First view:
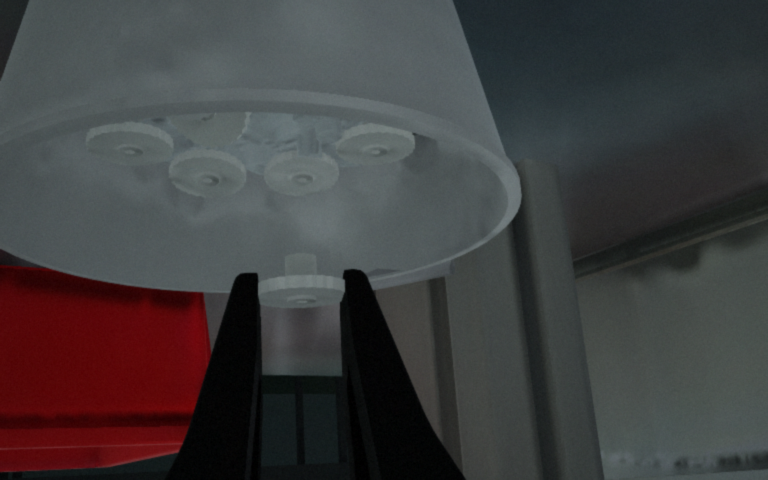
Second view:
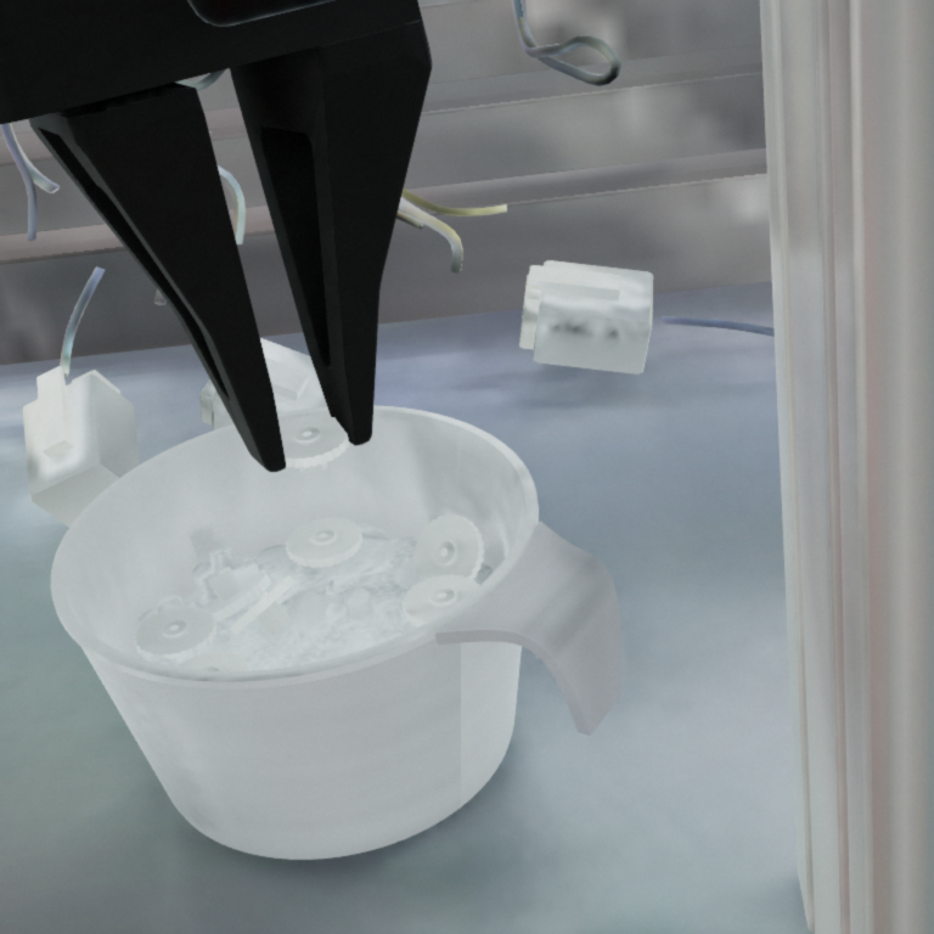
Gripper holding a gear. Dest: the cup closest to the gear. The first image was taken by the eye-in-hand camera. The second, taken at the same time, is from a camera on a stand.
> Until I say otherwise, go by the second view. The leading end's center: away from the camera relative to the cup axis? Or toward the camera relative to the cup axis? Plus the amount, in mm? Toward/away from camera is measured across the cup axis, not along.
away, 7.6 mm
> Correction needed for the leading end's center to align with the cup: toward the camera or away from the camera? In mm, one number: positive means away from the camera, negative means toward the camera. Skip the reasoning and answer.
-7.6
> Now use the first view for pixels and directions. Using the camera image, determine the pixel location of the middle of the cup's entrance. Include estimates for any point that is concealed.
[256, 228]
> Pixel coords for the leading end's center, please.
[300, 257]
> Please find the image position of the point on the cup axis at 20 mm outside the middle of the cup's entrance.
[257, 340]
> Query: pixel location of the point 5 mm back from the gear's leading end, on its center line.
[301, 286]
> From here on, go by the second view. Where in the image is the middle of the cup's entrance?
[293, 526]
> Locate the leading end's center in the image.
[313, 467]
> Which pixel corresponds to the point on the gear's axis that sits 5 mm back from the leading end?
[309, 445]
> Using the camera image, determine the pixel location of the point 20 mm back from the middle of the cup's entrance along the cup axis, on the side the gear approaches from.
[274, 435]
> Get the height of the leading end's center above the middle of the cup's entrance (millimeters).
7.3 mm
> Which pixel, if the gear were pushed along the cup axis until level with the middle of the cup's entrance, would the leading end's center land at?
[320, 499]
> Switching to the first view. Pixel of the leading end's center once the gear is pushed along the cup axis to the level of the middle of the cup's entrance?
[299, 216]
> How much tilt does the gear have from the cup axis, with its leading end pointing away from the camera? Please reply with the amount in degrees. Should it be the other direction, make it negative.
-1
